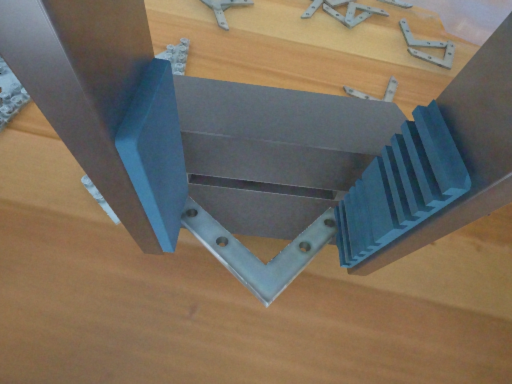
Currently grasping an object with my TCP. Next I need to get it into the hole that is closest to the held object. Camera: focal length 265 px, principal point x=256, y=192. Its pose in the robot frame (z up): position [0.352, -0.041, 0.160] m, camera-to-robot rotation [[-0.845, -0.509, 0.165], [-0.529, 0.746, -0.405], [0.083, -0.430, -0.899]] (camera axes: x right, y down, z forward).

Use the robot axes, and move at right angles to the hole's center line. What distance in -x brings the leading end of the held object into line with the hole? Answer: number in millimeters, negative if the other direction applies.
0.2
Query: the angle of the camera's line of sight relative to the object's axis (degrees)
45
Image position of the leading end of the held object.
x=261, y=202
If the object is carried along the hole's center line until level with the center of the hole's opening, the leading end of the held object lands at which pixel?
x=262, y=187
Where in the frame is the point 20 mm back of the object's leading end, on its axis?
x=264, y=253
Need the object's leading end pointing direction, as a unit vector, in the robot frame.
[0.49, -0.79, -0.37]
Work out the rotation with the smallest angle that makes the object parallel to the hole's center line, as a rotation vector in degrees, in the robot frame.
[-1, 2, -4]
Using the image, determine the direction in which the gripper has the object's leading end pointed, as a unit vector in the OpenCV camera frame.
[-0.03, -0.68, 0.73]
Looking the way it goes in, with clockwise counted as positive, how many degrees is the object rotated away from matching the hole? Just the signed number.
+2
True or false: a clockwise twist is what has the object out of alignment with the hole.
True
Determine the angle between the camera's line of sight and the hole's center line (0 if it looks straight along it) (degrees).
41
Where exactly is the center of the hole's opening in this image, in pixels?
x=262, y=187
